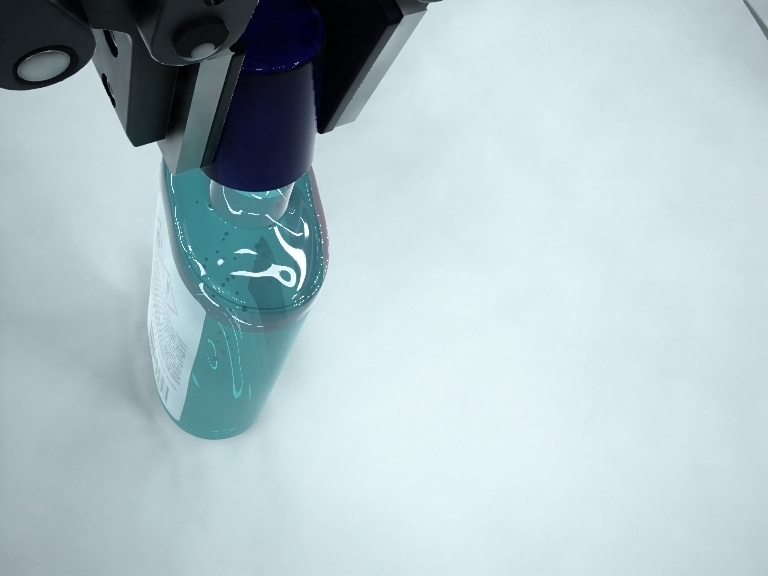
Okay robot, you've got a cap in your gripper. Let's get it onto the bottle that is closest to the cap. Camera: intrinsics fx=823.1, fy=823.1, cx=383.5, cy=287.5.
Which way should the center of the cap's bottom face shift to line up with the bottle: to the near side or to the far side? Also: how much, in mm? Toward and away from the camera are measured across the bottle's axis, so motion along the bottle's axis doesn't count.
Near side, 2 mm

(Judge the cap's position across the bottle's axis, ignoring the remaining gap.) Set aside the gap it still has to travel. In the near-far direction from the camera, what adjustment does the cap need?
Move it nearer the camera.

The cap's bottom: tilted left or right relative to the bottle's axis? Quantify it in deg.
Right, 9.6 degrees

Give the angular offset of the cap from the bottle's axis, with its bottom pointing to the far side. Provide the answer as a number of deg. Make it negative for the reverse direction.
-7.6

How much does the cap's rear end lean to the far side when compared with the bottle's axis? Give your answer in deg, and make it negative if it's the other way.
+7.6
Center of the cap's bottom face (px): [254, 147]
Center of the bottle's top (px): [249, 195]
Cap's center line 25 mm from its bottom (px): [253, 33]
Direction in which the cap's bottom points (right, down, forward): [-0.12, 0.58, 0.80]
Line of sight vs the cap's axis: 45.1 degrees
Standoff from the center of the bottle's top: 12 mm
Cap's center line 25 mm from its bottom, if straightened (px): [276, 53]
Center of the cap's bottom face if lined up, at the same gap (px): [258, 158]
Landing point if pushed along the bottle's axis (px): [245, 185]
